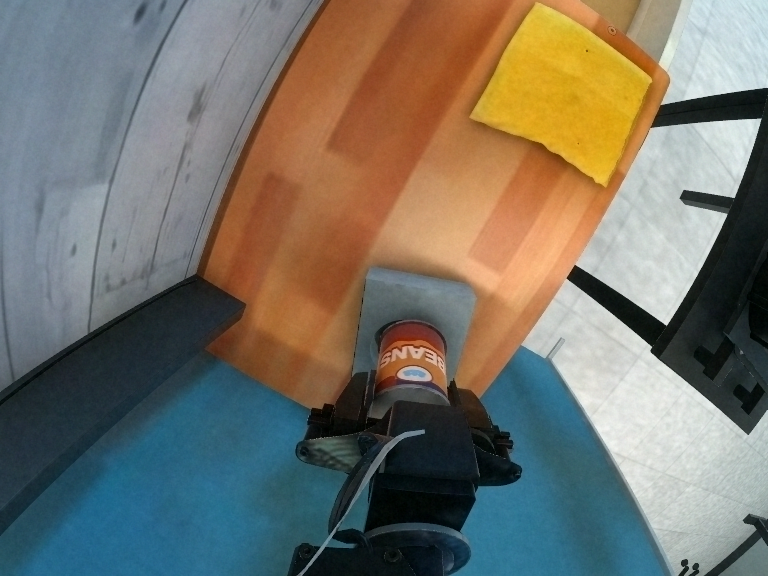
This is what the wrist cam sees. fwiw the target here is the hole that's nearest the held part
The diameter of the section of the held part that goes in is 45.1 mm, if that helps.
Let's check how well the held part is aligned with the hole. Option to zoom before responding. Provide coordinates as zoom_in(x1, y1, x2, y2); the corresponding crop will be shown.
zoom_in(350, 270, 510, 430)
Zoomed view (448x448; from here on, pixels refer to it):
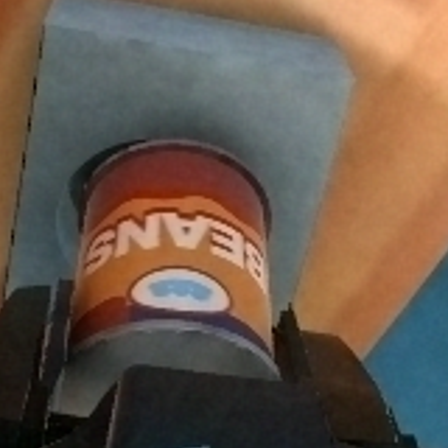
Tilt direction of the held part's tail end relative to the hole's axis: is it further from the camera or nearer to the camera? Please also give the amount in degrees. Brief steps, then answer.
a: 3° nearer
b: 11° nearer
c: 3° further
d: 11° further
If it were straight, the held part would be seen about 28° from end-on
It's seen about 39° from end-on
Its tail end leans 39 - 28 = 11° further from the camera, so its leading end points nearer to the camera
Answer: d
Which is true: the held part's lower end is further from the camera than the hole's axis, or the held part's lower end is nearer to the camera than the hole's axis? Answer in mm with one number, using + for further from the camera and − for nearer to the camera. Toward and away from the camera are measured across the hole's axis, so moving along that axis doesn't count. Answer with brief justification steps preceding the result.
Leading end at (174, 218), hole at (150, 226)
Gap along the axis ≈ 4.9 mm
Pushed straight in, it lands at (174, 208)
Its miss has a component of 19.0 px nearer to the camera
Scale that way ≈ 3.68 px/mm
Offset = 19.0 / 3.68 = 5.2 mm
Answer: -5.2
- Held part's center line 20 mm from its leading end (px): (172, 276)
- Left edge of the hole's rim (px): (56, 223)
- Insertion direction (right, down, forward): [0.08, -0.31, 0.95]
